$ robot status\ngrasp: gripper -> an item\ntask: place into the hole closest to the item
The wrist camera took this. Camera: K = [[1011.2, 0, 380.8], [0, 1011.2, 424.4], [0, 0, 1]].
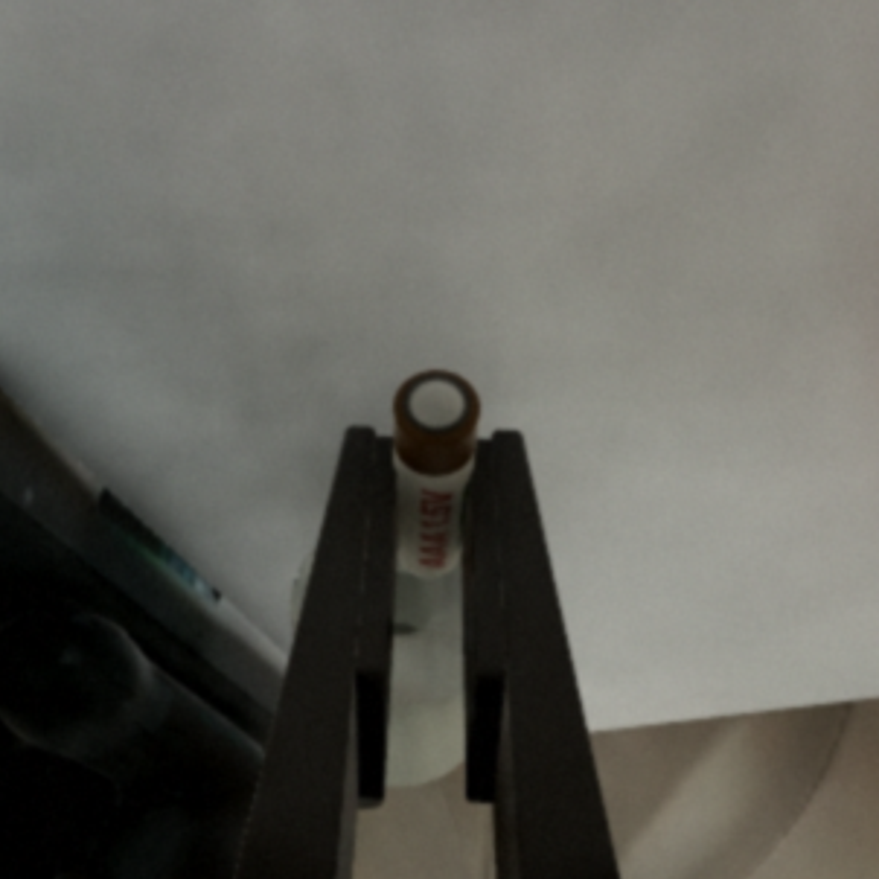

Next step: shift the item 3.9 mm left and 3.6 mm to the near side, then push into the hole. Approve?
No. Swing the item's tail end 9° to the far side, pivoting on its leading end. Then make that move, and slide it straight in.

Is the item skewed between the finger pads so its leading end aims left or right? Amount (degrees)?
0°
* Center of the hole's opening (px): [399, 602]
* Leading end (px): [428, 546]
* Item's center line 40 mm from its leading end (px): [436, 416]
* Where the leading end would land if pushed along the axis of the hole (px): [425, 584]
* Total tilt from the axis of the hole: 9°
